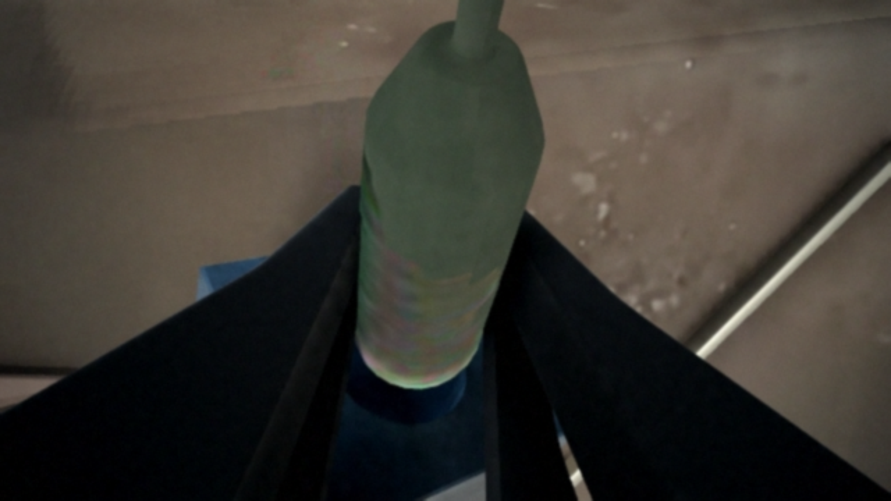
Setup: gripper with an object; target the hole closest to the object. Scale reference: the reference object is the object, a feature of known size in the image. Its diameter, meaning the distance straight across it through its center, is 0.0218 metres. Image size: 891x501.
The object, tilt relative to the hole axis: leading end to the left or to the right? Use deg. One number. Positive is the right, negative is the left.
+7
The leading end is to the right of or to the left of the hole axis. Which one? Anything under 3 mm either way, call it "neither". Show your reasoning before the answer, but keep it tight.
Leading end at (414, 335), hole at (401, 362)
Gap along the axis ≈ 8.0 mm
Pushed straight in, it lands at (402, 362)
Its miss has a component of 0.8 px to the right
Scale that way ≈ 5.45 px/mm
Offset = 0.8 / 5.45 = 0.1 mm
Answer: neither
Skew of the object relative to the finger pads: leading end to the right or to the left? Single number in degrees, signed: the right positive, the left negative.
0
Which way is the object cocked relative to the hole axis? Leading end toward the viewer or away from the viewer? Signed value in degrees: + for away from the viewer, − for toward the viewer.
+15
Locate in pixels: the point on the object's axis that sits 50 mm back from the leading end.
(457, 122)
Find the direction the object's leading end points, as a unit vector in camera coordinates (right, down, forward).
[-0.13, 0.58, 0.80]
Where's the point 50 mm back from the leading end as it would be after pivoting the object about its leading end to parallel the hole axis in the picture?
(531, 86)
